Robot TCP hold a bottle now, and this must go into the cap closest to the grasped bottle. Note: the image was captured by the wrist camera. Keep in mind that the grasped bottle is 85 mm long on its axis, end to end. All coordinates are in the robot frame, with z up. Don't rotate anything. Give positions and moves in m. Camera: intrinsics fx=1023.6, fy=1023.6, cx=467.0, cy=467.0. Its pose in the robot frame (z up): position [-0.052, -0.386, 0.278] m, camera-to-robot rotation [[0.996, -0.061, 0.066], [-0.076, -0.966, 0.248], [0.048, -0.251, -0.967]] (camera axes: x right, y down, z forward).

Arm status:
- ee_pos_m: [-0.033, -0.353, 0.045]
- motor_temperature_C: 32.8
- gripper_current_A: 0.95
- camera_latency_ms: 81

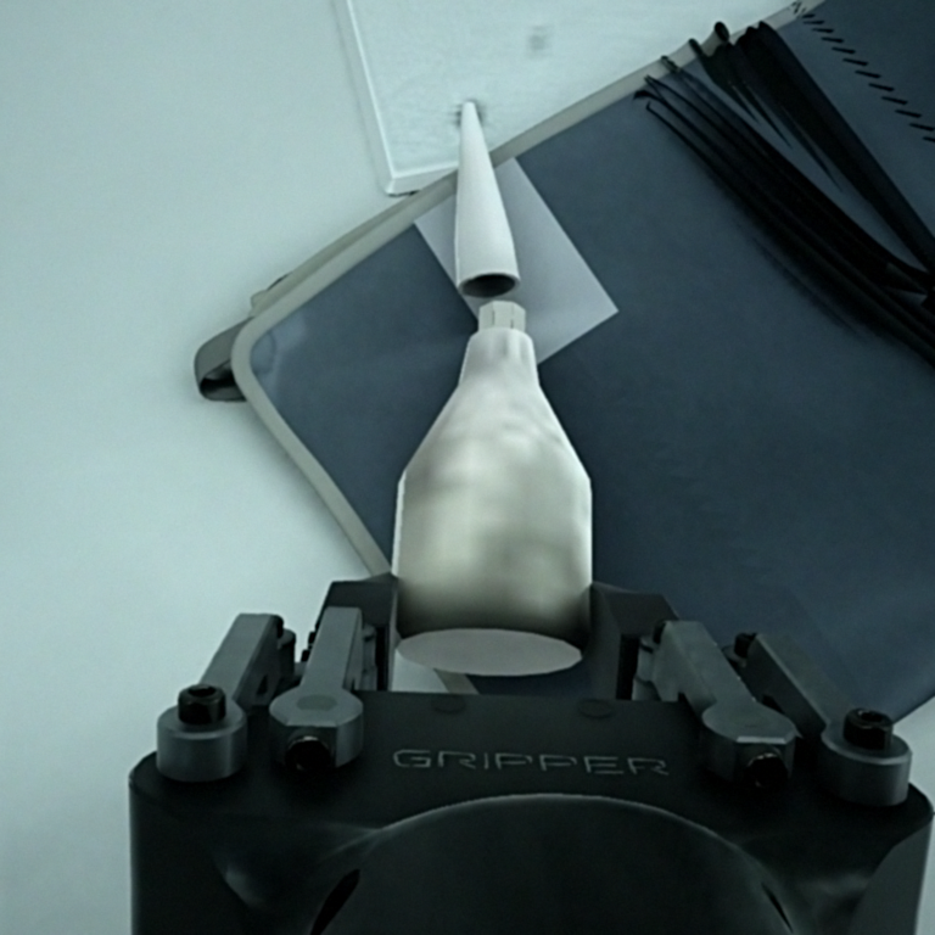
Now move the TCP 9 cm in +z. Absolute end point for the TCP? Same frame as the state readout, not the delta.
[-0.033, -0.353, 0.135]
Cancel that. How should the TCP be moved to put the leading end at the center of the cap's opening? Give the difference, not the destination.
[-0.003, 0.007, 0.000]
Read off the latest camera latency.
81 ms
